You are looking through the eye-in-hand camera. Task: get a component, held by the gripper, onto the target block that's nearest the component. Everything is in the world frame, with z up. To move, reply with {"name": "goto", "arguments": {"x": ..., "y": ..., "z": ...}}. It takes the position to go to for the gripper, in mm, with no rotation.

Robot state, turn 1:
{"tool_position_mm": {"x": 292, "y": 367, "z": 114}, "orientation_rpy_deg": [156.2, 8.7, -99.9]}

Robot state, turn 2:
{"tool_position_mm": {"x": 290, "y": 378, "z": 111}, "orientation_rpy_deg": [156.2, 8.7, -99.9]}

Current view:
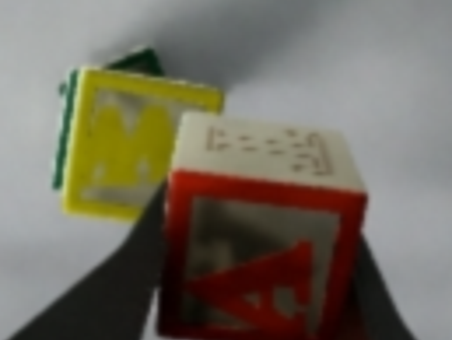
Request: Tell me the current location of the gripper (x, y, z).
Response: {"x": 290, "y": 378, "z": 111}
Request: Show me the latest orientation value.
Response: [156.2, 8.7, -99.9]
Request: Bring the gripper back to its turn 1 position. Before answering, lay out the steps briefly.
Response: Now at {"x": 290, "y": 378, "z": 111}
Move by {"x": 2, "y": -11, "z": 3}
x: 290 + 2 = 292
y: 378 - 11 = 367
z: 111 + 3 = 114
So: {"name": "goto", "arguments": {"x": 292, "y": 367, "z": 114}}
